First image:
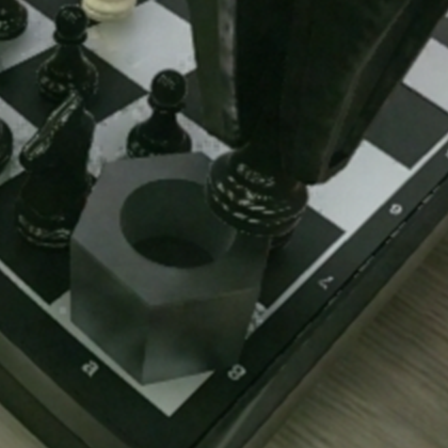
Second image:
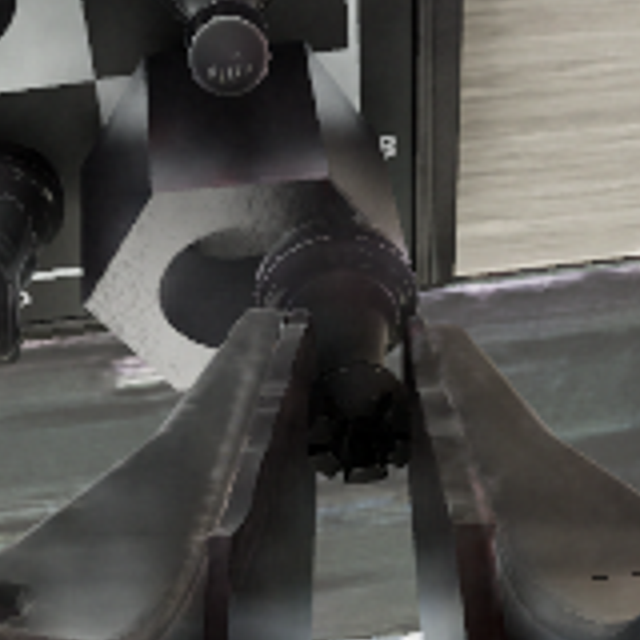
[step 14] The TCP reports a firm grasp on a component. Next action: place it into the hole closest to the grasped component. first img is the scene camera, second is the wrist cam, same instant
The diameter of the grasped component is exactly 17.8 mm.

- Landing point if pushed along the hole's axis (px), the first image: [244, 230]

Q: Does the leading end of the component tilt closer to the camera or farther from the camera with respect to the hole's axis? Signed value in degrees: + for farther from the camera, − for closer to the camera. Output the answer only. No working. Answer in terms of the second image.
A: 11

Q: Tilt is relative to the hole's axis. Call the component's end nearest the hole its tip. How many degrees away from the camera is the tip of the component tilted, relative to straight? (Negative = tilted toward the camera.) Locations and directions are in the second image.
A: 11°
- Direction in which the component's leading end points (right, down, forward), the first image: [-0.40, 0.75, 0.53]
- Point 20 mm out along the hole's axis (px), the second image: [263, 423]
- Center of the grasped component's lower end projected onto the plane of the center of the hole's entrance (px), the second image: [325, 238]
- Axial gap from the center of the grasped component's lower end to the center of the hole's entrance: 6.9 mm
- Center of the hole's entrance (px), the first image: [178, 221]
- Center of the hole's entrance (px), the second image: [247, 291]
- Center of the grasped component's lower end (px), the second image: [333, 281]
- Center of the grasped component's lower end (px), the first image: [251, 204]

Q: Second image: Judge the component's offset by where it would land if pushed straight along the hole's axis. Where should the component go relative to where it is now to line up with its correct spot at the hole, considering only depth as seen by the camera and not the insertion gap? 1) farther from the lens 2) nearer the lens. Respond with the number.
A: 1

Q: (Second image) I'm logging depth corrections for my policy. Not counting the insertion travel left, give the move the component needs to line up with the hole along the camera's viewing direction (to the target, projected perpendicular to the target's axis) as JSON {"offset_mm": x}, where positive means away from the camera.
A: {"offset_mm": 6.7}
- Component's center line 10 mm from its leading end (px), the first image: [268, 157]
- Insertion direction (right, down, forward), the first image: [-0.34, 0.66, 0.68]
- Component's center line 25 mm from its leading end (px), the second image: [360, 428]
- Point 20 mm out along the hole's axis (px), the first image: [194, 136]

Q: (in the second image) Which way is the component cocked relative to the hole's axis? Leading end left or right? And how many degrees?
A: 0°
